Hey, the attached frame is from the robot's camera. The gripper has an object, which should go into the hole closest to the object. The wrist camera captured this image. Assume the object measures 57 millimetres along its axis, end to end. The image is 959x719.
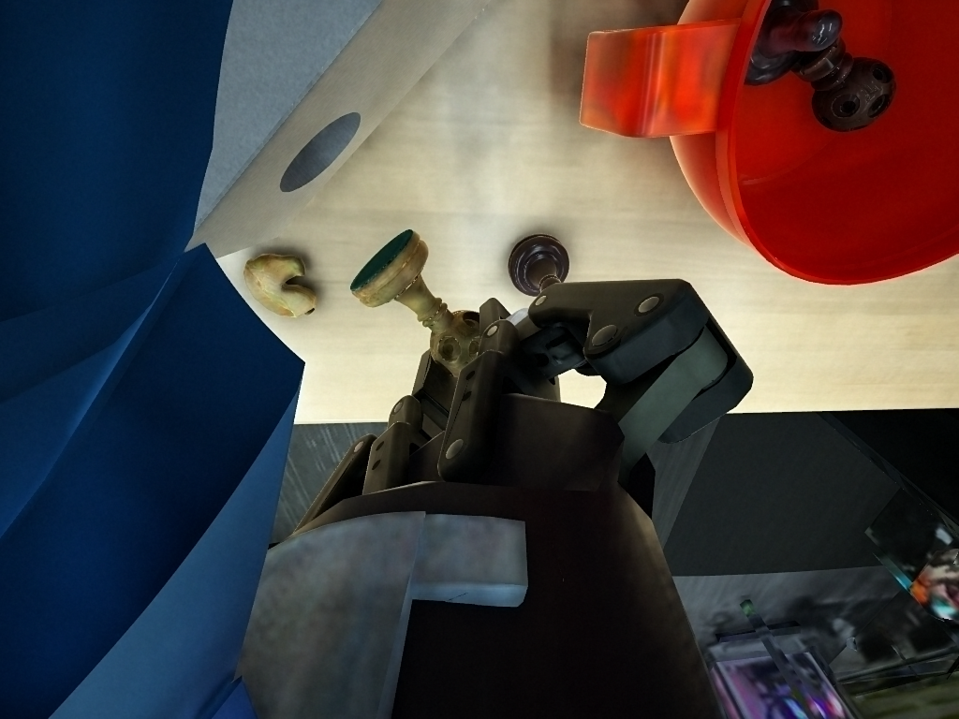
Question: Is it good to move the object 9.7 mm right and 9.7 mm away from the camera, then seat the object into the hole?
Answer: Not yet. That move goes the wrong way. Tilt the object's back end 11° toward the camera, pivoting on its leading end. Shift the object 9.7 mm right and 9.7 mm toward the camera. Then push it straight in.
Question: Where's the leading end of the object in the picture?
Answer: x=379, y=258
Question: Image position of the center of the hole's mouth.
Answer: x=321, y=153
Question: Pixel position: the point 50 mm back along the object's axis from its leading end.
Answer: x=470, y=352
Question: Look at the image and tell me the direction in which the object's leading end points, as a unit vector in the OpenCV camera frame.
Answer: [-0.63, -0.65, -0.43]
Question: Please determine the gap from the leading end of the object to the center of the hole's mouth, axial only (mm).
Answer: 34.0 mm
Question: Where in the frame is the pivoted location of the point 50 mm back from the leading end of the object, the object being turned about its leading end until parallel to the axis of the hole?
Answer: x=475, y=359
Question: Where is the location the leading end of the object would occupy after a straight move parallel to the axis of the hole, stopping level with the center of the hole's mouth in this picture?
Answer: x=305, y=180
